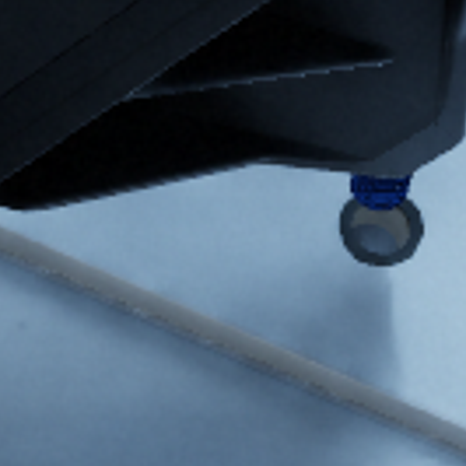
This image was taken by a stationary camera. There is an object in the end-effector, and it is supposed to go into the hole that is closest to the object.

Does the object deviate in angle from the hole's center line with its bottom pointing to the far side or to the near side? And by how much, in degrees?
Hard to tell from this view: somewhere between 14° to the near side and 23° to the far side. A closer look or another angle would help.

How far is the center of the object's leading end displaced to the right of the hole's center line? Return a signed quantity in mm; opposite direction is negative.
-3

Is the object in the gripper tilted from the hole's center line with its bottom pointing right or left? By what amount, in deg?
Unclear from this view: somewhere between 22° left and 16° right. I'd look again from closer, or from another side.

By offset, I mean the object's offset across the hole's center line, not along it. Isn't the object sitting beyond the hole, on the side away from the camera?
No

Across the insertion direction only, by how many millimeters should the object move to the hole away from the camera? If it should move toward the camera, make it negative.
+3 mm
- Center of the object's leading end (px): (379, 186)
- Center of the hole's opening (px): (381, 226)
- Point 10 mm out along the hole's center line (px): (392, 201)
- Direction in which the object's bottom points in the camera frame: [-0.25, 0.36, 0.90]
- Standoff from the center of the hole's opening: 19 mm
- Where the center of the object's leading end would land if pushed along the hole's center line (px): (358, 233)
